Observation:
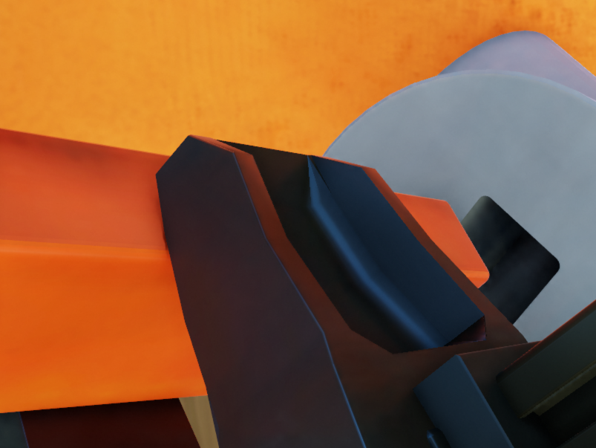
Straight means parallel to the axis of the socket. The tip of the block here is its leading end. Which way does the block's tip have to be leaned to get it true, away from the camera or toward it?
Away
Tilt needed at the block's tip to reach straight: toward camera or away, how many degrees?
Away, 9°
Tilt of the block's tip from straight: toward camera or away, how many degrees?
Toward, 9°
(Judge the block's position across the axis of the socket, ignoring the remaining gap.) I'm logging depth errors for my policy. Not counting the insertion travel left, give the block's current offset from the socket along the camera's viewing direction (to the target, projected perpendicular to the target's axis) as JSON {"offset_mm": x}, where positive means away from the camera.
{"offset_mm": -1}
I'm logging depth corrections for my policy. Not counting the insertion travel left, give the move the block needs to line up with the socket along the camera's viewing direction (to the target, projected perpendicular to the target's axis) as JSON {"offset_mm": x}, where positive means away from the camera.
{"offset_mm": 1}
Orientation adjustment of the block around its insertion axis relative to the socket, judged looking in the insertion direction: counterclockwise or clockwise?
counterclockwise
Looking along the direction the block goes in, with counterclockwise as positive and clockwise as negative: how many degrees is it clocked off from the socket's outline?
-13°
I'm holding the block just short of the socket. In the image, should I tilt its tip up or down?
Up
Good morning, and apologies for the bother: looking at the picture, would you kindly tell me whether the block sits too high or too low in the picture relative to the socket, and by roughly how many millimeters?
Too high, by 2 mm
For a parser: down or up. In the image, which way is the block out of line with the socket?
up
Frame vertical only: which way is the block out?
Toward the top
